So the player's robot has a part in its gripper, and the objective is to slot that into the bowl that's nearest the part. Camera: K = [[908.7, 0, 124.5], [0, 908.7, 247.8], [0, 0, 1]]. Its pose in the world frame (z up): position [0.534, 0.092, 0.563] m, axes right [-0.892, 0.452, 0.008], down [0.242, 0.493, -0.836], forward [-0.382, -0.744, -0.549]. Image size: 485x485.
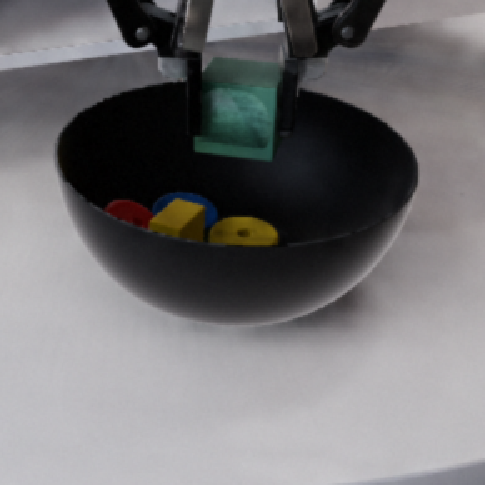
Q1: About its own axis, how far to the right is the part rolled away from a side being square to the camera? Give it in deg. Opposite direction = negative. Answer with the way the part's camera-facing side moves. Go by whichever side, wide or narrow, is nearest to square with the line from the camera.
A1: -12
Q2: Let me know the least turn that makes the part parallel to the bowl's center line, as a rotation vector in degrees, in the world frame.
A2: [-1, -1, 0]
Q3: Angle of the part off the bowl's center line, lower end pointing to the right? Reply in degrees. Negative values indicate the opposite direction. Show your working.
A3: Lower end at (240, 143)
30 mm back along its center line: (243, 83)
If it were straight, that would be at (245, 84)
The difference has a component of 2.3 px to the left
At about 2.21 px/mm, that's 2.3 / 2.21 = 1.0 mm
Its tail end leans asin(1.0 / 30) = 2° that way, so its lower end points to the right
Final answer: 2
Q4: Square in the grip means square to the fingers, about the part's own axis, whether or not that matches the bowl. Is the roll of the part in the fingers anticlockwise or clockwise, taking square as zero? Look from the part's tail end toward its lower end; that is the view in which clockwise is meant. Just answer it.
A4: clockwise
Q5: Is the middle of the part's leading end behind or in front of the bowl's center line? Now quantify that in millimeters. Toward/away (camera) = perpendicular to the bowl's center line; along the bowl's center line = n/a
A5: in front, 0.6 mm
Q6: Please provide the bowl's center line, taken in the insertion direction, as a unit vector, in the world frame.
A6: [0.00, 0.00, -1.00]
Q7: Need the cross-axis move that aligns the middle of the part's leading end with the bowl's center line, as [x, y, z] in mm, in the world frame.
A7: [2.0, -2.1, 0.0]
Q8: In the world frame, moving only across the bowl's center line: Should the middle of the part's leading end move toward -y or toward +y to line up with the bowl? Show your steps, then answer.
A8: Move to the right ≈ -2.8 mm, along [-0.82, 0.57, 0.00]
Move away from the viewer ≈ 0.6 mm, along [-0.57, -0.82, 0.00]
y: -2.8 × 0.57 + 0.6 × -0.82 = -2.1 mm
Final answer: -y
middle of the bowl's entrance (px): (233, 149)
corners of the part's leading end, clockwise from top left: (210, 125), (285, 134), (272, 162), (193, 152)
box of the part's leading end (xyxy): [193, 125, 285, 162]
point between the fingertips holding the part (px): (238, 131)
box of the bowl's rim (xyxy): [58, 80, 414, 245]
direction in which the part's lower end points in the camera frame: [0.03, 0.84, 0.54]
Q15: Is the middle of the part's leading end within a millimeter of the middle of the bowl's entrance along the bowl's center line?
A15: no
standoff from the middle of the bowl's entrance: 3.8 mm
